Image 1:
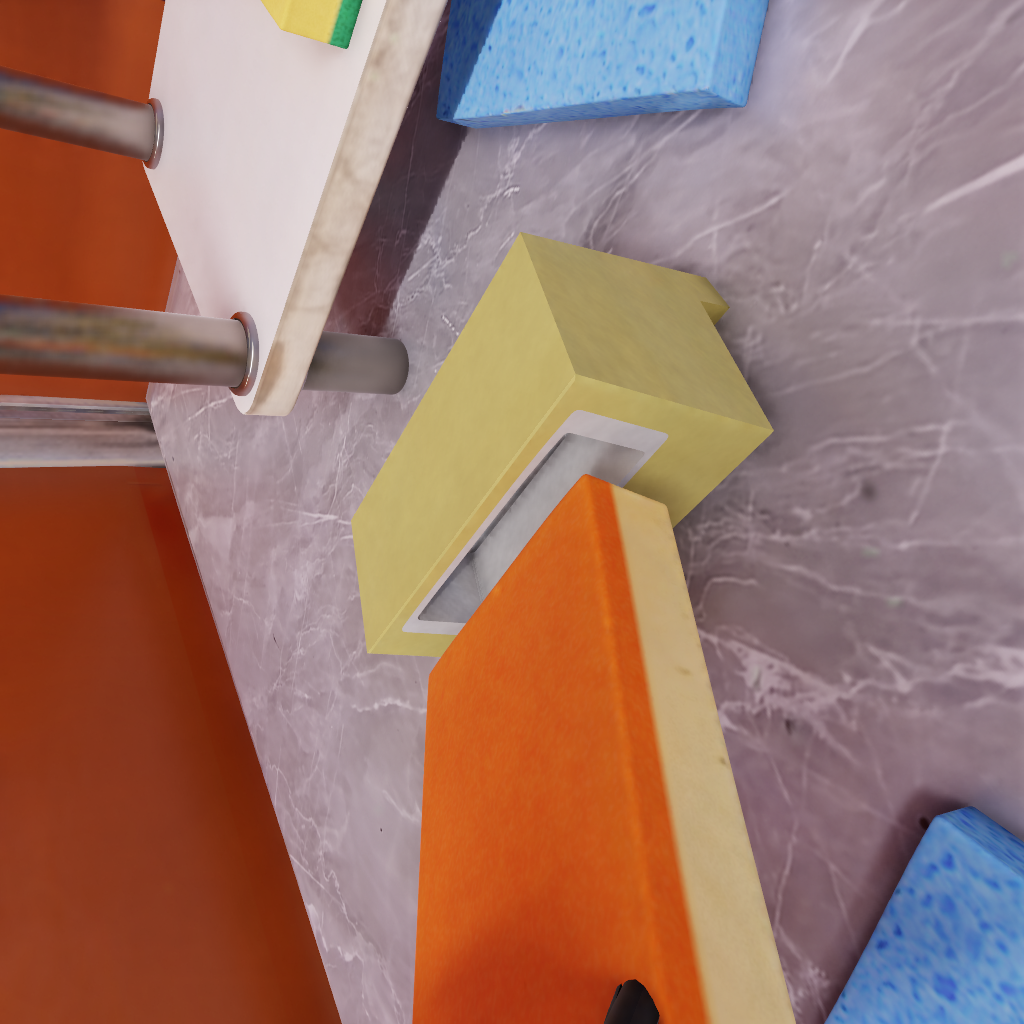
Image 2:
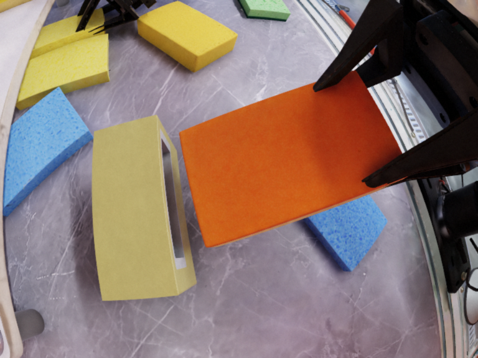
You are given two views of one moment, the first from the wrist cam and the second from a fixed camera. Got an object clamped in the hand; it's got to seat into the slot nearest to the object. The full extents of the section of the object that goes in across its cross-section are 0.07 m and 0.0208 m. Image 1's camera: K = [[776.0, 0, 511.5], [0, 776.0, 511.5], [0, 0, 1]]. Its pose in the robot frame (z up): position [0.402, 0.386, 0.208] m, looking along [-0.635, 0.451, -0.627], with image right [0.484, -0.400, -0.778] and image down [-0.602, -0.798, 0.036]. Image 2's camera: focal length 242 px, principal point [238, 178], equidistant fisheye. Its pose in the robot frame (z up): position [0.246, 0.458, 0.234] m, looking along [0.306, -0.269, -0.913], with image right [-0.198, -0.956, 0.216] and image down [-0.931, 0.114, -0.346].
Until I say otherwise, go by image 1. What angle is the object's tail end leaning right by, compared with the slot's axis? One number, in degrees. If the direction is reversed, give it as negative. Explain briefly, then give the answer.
Leading end at [536, 594]
50 mm back along its center line: [555, 819]
If it were straight, that would be at [602, 831]
The difference has a component of 40.9 px left
At about 5.75 px/mm, that's 40.9 / 5.75 = 7.1 mm
Its tail end leans asin(7.1 / 50) = 8° that way, so its leading end points right
=> -8

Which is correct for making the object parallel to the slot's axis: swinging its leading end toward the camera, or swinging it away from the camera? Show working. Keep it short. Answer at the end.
If it were straight, the object would be seen about 61° from end-on
It's seen about 49° from end-on
Its tail end leans 61 - 49 = 12° toward the camera, so its leading end points away from the camera
=> Toward

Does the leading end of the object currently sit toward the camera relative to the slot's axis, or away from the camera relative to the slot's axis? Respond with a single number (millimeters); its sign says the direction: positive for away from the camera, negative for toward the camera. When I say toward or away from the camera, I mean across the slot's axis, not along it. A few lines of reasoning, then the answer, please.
Image 1: leading end at [536, 594], slot at [520, 543]
Image 2: leading end at [195, 189], slot at [171, 197]
Let g be the gap along the axis, d the offset away from image 1's camera, and s the offset to the right in image 1
s ≈ 0.4 mm
In image 1 it looks 11.5 mm out along the axis: 0.84 g + 0.54 d = 11.5
In image 2 it looks -2.3 mm across the axis (down is positive): 0.92 d - 0.38 s = -2.3
Solving: g = 15.2 mm, d = -2.3 mm
=> -2.3

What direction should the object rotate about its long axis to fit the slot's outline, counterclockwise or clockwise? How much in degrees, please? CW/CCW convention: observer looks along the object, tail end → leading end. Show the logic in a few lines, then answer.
Across its leading end, its midline runs from [494, 580] to [576, 607]
Matched to the slot, that would run from [494, 580] to [576, 607]
So it's rolled about 0°
=> 0°
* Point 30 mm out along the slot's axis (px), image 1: [552, 660]
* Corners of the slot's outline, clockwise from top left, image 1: [562, 431], [648, 451], [490, 625], [414, 619]
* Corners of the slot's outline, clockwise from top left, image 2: [160, 136], [170, 151], [184, 257], [175, 258]
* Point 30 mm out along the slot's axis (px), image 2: [220, 188]
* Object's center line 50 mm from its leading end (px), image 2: [277, 160]
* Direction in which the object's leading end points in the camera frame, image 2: [-0.93, 0.33, 0.15]
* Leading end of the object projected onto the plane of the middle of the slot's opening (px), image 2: [170, 194]
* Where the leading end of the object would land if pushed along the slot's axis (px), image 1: [520, 537]

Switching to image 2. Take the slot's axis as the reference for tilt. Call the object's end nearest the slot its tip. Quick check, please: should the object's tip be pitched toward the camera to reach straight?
Yes

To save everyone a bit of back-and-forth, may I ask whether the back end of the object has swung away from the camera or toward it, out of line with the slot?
Toward
